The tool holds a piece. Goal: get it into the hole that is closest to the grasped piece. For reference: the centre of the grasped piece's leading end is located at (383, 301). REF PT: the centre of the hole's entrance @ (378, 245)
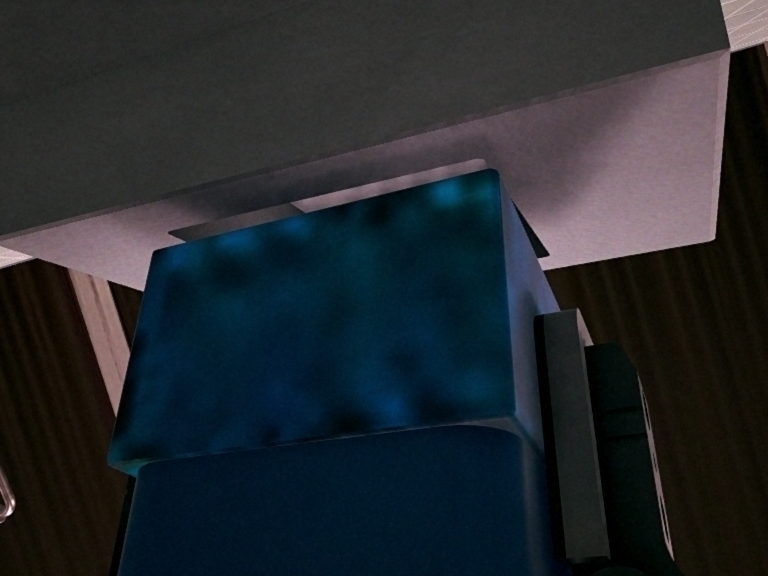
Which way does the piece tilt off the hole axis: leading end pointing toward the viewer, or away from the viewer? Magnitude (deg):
away, 16 deg
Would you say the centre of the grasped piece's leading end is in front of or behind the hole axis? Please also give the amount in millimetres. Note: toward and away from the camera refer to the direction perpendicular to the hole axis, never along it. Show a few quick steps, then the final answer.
Leading end at (383, 301), hole at (378, 245)
Gap along the axis ≈ 16.2 mm
Pushed straight in, it lands at (377, 223)
Its miss has a component of 21.7 px toward the viewer
Scale that way ≈ 1.58 px/mm
Offset = 21.7 / 1.58 = 13.7 mm
Final answer: in front, 13.7 mm
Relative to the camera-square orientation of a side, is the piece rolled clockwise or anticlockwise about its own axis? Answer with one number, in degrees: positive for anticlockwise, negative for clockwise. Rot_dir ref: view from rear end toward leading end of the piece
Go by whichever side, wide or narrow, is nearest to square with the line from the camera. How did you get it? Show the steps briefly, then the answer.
Across its leading end, its midline runs from (245, 328) to (543, 271)
Square to the camera, that would run from (221, 297) to (544, 306)
So it's rolled about 24° anticlockwise
Final answer: 24
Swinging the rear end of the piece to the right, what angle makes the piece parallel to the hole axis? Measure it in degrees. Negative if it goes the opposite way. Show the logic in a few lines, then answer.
Leading end at (383, 301)
30 mm back along its center line: (379, 451)
If it were straight, that would be at (395, 459)
The difference has a component of 15.0 px to the left
At about 5.58 px/mm, that's 15.0 / 5.58 = 2.7 mm
Its rear end leans asin(2.7 / 30) = 5° that way, so its leading end points to the right
Final answer: 5
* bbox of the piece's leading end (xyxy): [149, 164, 576, 384]
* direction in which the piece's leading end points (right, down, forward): [0.02, -0.86, 0.51]
